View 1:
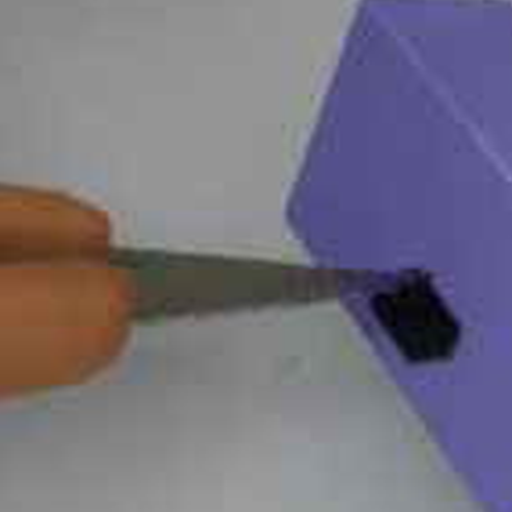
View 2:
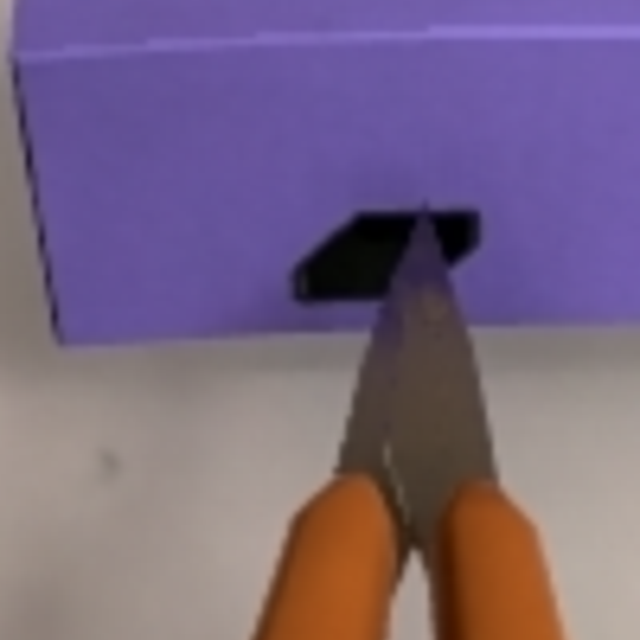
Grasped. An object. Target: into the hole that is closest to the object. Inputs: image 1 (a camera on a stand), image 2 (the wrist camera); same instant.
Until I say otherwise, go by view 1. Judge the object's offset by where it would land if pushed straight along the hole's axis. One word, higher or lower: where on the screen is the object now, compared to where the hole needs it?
higher

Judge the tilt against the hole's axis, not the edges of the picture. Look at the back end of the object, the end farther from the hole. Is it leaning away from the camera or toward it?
Away

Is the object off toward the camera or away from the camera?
toward the camera

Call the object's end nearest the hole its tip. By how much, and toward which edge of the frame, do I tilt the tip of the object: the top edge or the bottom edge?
4° toward the top edge

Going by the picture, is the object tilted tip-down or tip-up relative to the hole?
tip-down
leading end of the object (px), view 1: (431, 281)
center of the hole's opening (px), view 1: (414, 316)
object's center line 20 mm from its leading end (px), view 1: (200, 285)
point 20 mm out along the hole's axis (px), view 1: (199, 339)
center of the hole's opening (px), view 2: (385, 256)
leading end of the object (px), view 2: (421, 204)
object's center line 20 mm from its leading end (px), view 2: (416, 430)
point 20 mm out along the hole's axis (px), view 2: (411, 477)
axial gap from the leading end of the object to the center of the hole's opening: 2 mm
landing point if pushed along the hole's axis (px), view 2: (419, 188)
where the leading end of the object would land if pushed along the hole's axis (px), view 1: (447, 280)
